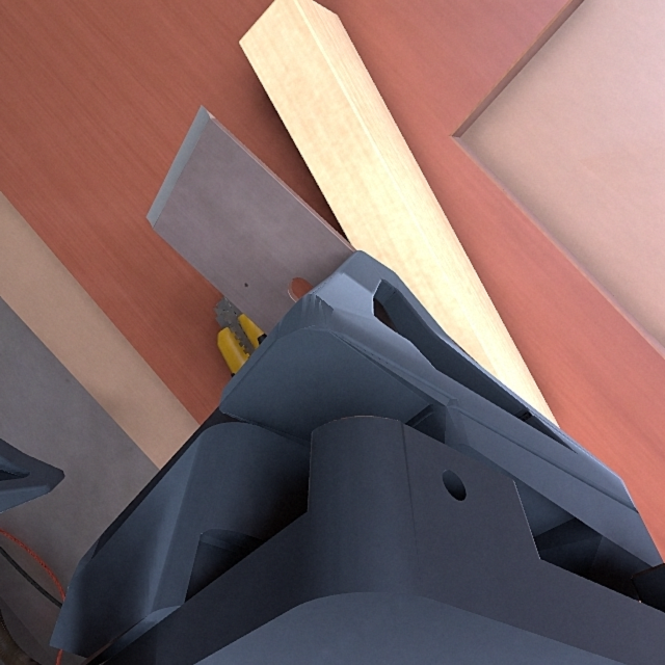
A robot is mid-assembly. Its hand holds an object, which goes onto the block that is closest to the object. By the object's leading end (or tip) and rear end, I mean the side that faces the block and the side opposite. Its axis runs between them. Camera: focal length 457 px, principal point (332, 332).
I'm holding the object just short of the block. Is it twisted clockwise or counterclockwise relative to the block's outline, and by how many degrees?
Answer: Counterclockwise, 16 degrees.
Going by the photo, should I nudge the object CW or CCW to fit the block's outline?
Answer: Nudge it 16° CW.
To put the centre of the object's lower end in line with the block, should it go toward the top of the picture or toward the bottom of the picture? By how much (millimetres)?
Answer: Down, 5.5 mm
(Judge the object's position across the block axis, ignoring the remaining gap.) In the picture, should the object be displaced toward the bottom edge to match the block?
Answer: Yes
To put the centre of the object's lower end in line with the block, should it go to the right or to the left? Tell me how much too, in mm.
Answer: Right, 13.1 mm
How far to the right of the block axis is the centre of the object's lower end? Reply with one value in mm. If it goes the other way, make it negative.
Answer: -13.1
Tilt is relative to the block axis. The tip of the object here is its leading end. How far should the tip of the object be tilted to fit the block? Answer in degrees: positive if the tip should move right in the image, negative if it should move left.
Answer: +6°
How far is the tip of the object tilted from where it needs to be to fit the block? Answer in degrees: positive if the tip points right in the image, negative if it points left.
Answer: -6°
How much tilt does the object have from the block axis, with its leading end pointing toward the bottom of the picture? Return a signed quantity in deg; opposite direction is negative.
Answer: -4
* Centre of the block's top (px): (437, 334)
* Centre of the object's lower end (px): (368, 348)
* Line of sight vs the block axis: 24°
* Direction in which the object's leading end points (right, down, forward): [0.35, -0.39, 0.85]
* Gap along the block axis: 36.3 mm
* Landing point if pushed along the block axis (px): (404, 315)
